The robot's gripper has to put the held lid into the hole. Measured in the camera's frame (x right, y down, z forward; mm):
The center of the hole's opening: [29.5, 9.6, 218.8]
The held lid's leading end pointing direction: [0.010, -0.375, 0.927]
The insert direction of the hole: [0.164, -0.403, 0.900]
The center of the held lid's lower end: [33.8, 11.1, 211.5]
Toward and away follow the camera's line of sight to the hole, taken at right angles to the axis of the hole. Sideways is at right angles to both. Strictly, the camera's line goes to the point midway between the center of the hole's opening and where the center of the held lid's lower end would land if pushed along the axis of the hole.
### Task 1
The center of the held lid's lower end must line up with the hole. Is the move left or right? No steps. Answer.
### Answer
Left
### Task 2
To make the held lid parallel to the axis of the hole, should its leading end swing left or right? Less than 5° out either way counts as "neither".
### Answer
Right
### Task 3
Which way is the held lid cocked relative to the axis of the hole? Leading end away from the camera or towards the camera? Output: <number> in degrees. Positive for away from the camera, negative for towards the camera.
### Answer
2
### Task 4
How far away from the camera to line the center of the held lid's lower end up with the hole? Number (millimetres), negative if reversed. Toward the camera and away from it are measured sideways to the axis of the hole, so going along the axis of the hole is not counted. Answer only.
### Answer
2
